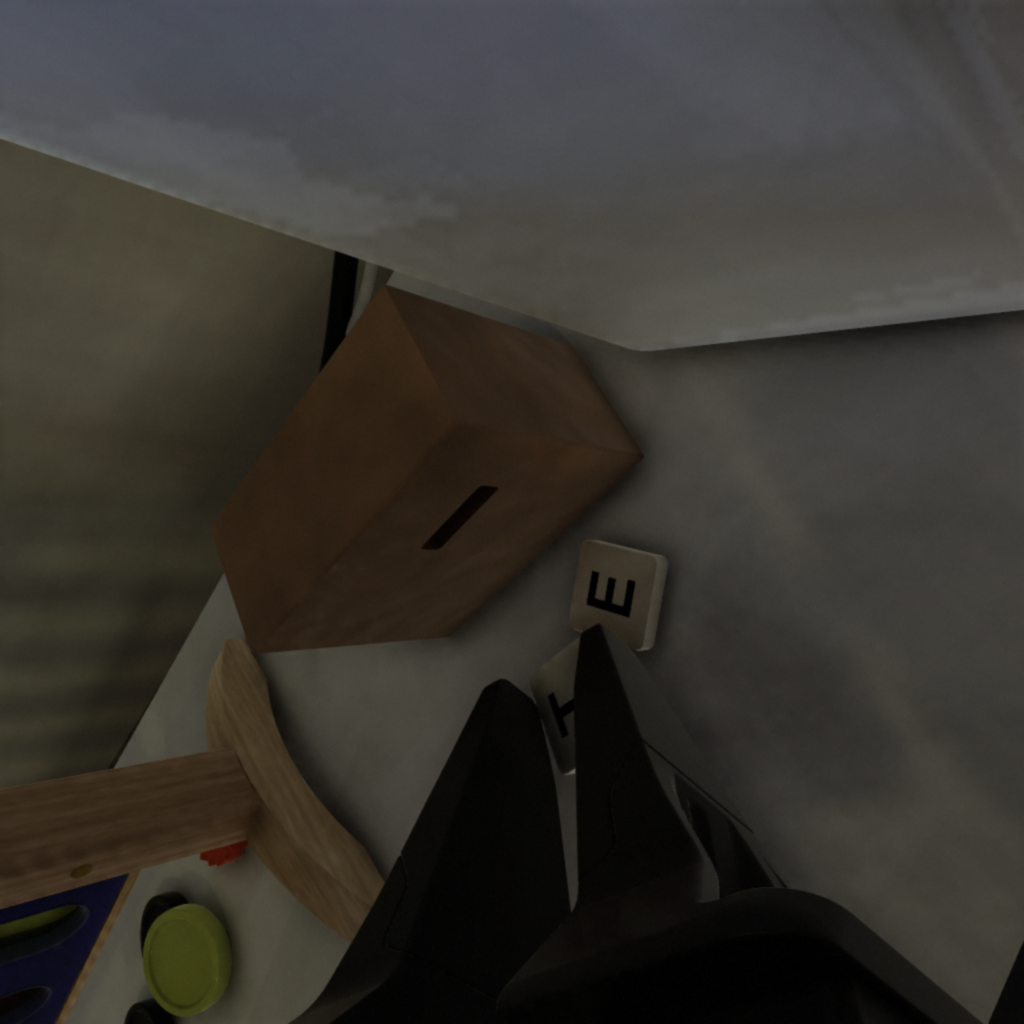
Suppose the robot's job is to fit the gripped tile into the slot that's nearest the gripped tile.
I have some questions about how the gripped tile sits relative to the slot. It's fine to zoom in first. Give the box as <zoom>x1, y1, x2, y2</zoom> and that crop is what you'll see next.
<zoom>350, 400, 680, 730</zoom>
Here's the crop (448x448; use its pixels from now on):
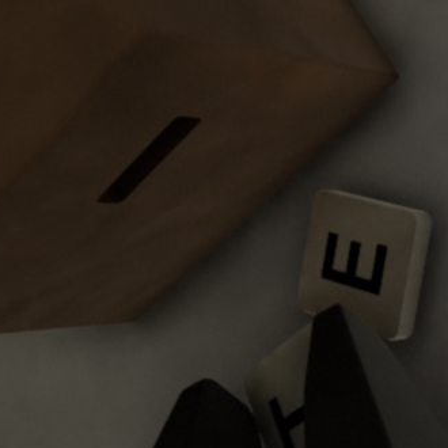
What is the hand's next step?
Tilt the gripped tile's rear end 7° to the right, pivoting on its leading end. Twist it 9° clockwise, as seen from its rear end. Shift the gripped tile 6.0 mm to the left and 6.1 mm toward the viewer. Then push it straight in.
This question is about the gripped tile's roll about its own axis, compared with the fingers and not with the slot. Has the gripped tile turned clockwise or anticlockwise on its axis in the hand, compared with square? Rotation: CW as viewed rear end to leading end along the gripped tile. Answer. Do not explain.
Anticlockwise
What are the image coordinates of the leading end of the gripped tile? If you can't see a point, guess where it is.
(290,343)
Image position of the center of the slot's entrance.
(147,161)
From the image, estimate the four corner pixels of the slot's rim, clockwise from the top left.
(176,115), (203,118), (120,203), (93,202)
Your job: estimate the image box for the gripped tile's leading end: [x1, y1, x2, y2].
[237, 310, 346, 375]
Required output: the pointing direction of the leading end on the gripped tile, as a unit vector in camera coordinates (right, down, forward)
[-0.31, -0.84, 0.45]
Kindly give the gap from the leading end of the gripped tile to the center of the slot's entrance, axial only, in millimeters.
30.8 mm
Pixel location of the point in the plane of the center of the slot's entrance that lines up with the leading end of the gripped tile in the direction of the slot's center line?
(193,159)
